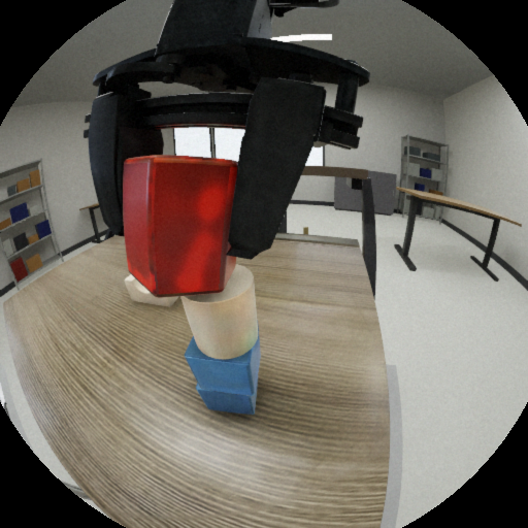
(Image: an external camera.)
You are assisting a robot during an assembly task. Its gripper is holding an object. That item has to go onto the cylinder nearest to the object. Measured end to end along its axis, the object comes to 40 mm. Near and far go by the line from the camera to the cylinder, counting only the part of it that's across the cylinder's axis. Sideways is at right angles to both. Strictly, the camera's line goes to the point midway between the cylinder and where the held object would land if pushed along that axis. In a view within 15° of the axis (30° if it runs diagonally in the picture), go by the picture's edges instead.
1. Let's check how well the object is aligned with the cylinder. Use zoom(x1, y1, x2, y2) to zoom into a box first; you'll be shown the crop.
zoom(10, 120, 280, 390)
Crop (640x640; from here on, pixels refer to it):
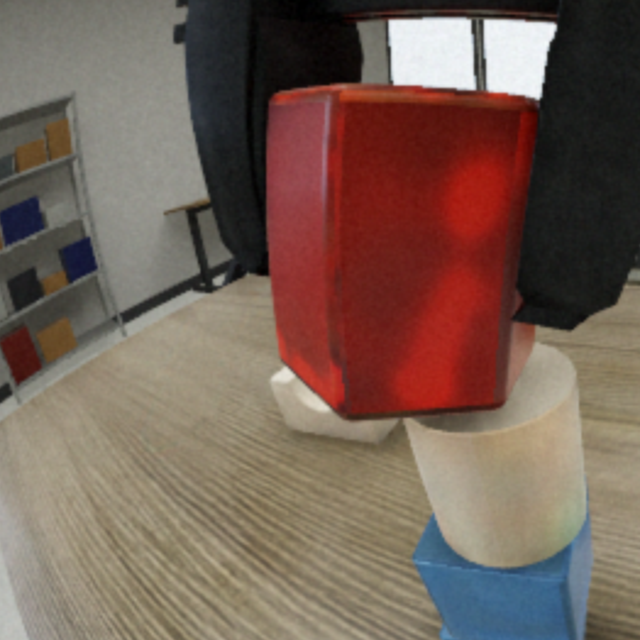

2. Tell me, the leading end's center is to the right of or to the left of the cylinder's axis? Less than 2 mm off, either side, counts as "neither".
Left

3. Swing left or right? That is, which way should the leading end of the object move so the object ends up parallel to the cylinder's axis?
Right

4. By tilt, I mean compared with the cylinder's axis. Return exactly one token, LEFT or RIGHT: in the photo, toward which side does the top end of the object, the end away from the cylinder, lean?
RIGHT
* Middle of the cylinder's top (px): (485, 378)
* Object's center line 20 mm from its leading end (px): (409, 234)
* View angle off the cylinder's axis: 60.8°
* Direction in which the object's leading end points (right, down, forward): [-0.16, 0.90, 0.41]
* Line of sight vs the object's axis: 61.9°
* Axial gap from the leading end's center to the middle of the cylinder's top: 4.3 mm
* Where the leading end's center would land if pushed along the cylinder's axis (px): (414, 381)
